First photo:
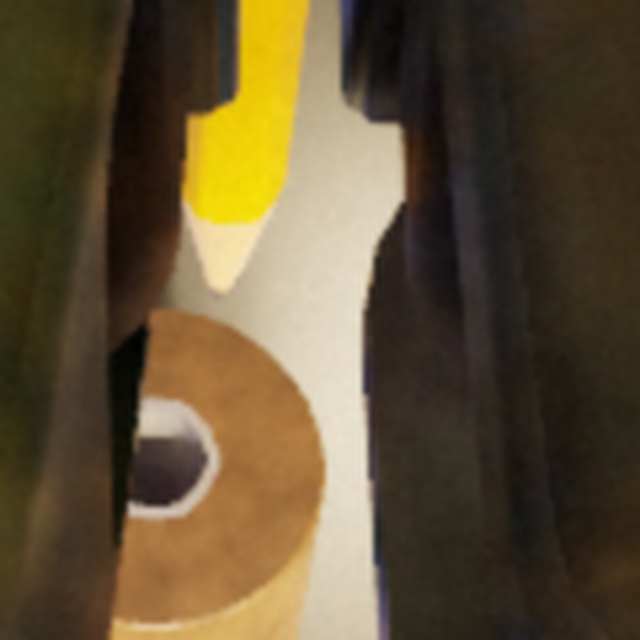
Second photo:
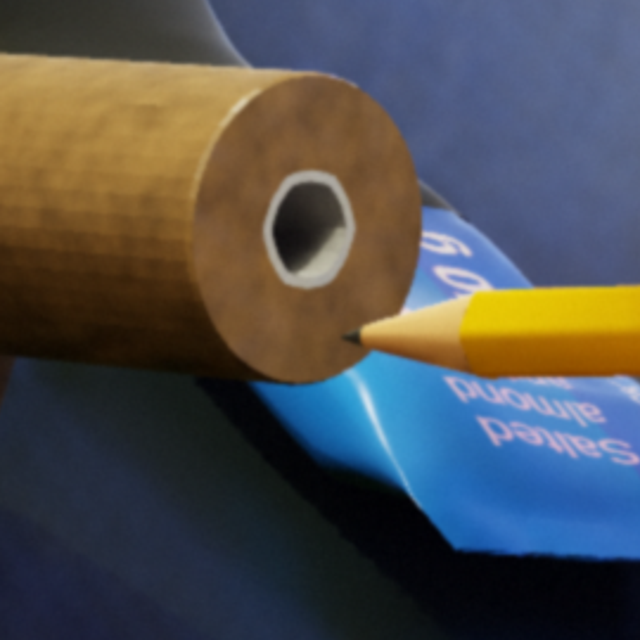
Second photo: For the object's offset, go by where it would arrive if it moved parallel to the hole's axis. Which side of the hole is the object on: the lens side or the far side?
the lens side

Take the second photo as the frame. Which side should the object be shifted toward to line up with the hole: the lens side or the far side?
the far side

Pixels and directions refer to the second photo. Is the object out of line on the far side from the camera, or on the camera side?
On the camera side, 4 mm.

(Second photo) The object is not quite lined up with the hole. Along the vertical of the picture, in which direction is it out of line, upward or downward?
Downward

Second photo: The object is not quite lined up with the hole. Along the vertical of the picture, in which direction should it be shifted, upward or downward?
Upward

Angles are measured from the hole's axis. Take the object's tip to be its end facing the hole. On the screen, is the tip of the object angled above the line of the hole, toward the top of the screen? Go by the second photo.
No
